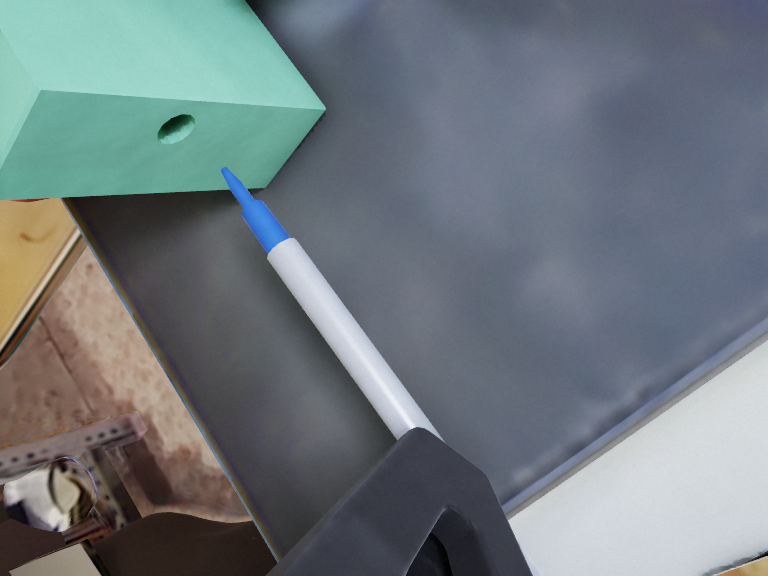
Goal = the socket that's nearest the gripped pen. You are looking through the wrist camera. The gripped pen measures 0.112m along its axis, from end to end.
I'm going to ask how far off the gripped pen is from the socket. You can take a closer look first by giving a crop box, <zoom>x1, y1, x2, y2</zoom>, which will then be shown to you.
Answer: <zoom>100, 80, 390, 370</zoom>
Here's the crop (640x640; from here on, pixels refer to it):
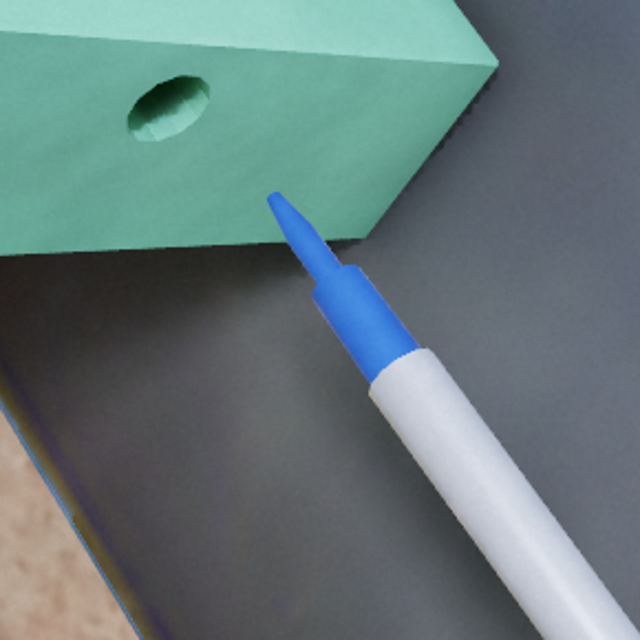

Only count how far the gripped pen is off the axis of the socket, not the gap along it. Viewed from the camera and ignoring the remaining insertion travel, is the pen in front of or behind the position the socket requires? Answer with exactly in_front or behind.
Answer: behind

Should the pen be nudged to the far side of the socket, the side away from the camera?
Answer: No
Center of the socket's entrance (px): (168, 108)
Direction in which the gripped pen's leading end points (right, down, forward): [-0.58, -0.77, 0.25]
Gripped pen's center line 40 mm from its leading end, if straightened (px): (557, 612)
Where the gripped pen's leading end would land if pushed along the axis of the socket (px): (206, 99)

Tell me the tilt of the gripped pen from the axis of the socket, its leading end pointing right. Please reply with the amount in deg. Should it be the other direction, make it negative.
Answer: -1

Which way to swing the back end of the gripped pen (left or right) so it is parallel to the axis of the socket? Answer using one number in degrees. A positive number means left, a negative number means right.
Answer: 1
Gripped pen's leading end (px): (272, 196)
